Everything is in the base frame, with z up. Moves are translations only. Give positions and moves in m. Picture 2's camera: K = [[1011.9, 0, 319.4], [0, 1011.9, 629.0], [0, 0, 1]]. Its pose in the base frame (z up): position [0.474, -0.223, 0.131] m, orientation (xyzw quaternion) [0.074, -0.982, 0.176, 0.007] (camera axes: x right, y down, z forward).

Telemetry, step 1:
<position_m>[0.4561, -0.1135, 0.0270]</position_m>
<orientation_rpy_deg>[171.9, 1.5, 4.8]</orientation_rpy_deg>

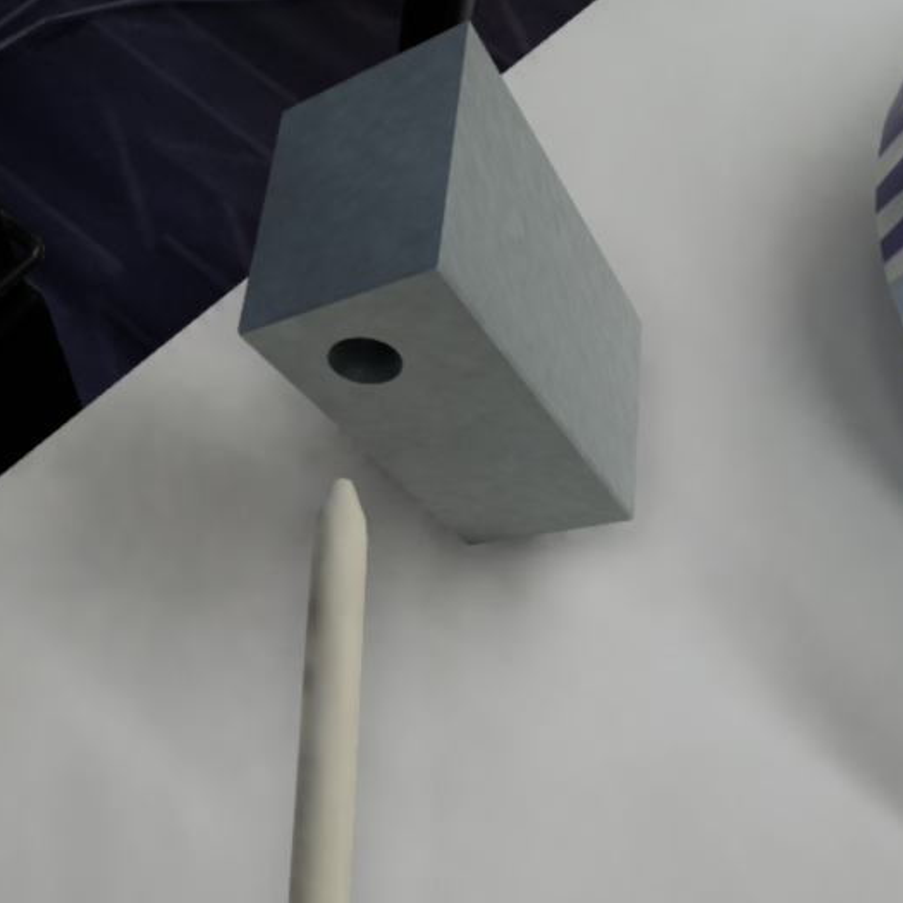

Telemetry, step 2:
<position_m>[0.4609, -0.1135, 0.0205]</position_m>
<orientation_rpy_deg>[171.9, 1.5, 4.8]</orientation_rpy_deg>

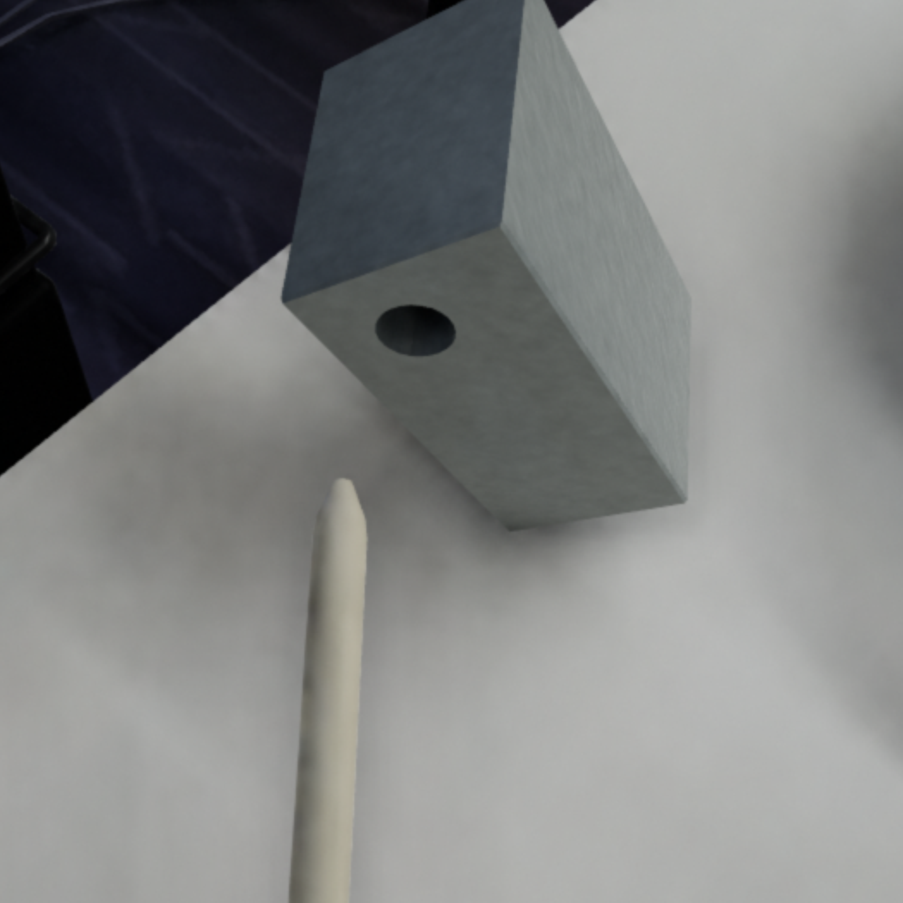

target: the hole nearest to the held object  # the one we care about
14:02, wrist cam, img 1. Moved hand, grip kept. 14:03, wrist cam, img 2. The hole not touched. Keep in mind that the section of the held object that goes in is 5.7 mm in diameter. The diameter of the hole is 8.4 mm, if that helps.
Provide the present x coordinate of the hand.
0.4609

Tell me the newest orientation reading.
[171.9, 1.5, 4.8]
